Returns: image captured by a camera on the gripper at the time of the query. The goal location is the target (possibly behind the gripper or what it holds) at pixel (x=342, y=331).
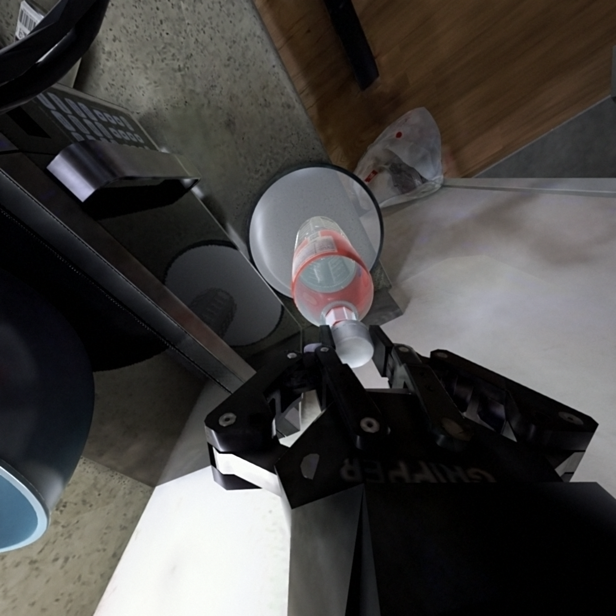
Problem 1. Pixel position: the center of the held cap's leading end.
(348, 335)
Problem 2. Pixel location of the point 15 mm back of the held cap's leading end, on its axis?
(351, 349)
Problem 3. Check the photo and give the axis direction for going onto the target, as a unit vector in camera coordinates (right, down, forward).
[-0.01, -0.51, 0.86]
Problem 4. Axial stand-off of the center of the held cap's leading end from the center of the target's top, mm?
3.5 mm
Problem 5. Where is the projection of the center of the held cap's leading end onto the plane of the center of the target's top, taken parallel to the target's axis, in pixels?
(347, 332)
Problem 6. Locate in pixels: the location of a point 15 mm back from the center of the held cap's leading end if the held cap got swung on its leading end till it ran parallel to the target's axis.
(351, 348)
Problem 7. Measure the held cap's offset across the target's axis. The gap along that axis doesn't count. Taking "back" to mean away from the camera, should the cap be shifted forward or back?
forward
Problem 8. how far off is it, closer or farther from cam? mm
farther, 2.2 mm
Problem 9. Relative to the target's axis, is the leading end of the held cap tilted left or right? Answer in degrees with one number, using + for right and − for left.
-0.1
